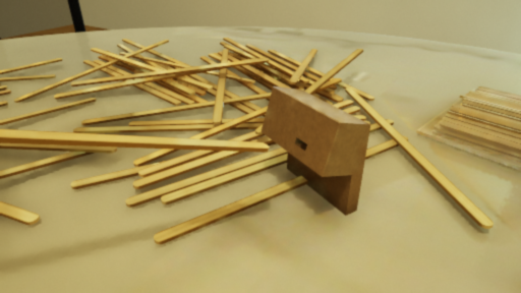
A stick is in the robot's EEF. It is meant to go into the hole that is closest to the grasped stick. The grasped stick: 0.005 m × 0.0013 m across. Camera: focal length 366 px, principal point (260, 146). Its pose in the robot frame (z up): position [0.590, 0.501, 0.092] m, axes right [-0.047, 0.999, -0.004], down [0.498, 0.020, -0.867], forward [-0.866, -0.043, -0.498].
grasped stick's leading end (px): (267, 147)

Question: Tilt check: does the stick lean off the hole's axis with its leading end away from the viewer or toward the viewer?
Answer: toward
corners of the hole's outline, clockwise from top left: (296, 137), (307, 144), (305, 151), (294, 143)

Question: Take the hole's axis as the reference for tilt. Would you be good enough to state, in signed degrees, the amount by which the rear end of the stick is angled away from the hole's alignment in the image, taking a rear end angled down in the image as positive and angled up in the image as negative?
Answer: -2°
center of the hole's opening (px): (300, 144)
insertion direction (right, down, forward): [0.81, 0.00, 0.59]

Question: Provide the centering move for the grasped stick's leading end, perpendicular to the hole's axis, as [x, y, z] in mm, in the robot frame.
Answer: [-2.1, -1.4, 0.1]
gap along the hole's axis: 16.4 mm

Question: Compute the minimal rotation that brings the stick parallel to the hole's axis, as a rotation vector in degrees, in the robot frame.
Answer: [-2, 1, 6]

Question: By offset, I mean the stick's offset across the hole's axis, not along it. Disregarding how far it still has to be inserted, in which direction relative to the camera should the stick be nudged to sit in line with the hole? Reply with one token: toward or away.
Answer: away

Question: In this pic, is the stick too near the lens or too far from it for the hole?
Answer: Too near
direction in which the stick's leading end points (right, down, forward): [0.87, 0.04, 0.49]

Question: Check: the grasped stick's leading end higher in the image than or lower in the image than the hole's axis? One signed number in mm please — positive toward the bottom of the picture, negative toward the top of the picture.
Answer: 1.1

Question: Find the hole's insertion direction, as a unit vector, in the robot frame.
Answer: [-0.54, 0.79, -0.30]
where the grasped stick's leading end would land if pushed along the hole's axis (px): (305, 147)
